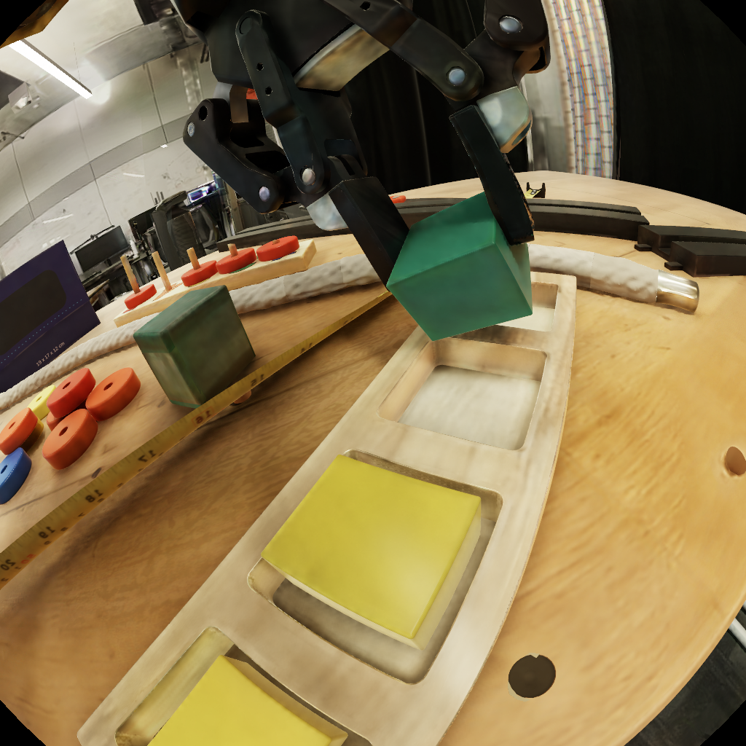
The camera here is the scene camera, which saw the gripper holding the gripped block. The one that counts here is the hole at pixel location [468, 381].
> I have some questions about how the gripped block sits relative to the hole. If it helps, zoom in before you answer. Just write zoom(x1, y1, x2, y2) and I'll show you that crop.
zoom(320, 160, 670, 510)
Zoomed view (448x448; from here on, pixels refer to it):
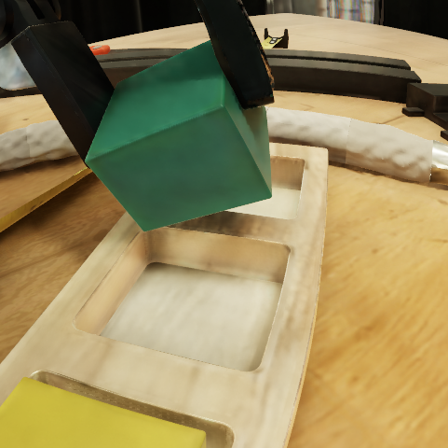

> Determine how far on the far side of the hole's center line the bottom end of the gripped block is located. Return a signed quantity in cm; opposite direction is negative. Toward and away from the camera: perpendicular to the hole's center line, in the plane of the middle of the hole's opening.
+2.7

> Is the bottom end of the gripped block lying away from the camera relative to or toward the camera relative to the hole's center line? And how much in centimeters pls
away, 2.7 cm

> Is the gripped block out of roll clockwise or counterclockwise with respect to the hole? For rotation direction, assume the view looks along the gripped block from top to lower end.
counterclockwise

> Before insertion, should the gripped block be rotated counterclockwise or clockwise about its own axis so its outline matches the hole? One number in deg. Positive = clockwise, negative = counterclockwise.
+7

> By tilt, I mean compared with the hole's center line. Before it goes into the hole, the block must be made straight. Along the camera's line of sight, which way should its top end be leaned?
Away from the camera

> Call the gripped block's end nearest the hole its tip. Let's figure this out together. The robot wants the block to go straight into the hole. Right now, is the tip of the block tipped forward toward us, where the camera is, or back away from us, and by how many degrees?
Back away from us, 12 degrees.

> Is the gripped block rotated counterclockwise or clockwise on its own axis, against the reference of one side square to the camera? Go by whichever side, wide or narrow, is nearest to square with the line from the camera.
clockwise

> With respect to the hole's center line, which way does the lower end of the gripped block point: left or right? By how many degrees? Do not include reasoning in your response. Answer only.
right, 24°

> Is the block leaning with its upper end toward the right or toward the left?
Its upper end is leaning toward the left.
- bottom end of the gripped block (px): (209, 167)
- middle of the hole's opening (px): (190, 283)
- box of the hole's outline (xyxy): [66, 224, 292, 375]
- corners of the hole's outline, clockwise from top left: (144, 224), (292, 245), (257, 375), (66, 327)
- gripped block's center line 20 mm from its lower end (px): (168, 103)
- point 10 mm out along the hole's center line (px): (188, 244)
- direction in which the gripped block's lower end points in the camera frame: [0.61, 0.58, 0.53]
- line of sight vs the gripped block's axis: 57°
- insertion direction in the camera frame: [0.21, 0.79, 0.58]
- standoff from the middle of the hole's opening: 1.4 cm
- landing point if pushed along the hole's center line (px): (212, 216)
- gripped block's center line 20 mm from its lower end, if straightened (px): (203, 87)
